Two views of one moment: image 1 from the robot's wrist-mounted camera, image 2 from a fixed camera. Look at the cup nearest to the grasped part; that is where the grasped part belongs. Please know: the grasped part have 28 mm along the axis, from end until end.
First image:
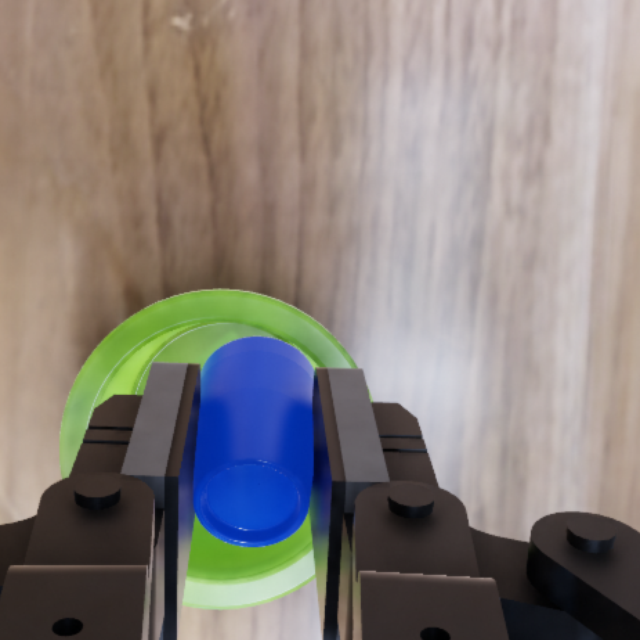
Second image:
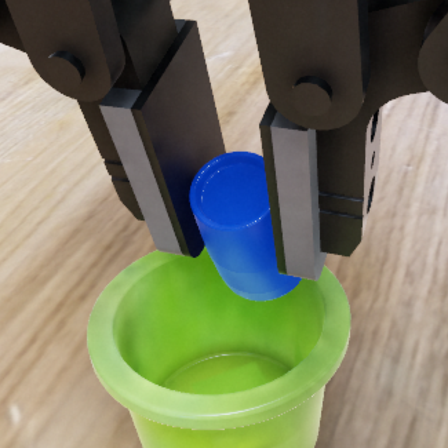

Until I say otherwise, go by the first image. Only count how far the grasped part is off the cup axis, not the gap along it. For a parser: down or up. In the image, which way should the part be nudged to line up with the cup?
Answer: down

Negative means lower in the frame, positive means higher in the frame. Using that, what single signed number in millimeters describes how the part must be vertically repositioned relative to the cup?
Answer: -11 mm

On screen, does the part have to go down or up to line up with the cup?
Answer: Down

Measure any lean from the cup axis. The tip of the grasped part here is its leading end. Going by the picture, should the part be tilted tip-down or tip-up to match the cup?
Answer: tip-down

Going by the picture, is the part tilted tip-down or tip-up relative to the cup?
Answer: tip-up

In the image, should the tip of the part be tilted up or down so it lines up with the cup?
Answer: down

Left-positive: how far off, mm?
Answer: -6 mm

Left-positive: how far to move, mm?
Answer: 6 mm
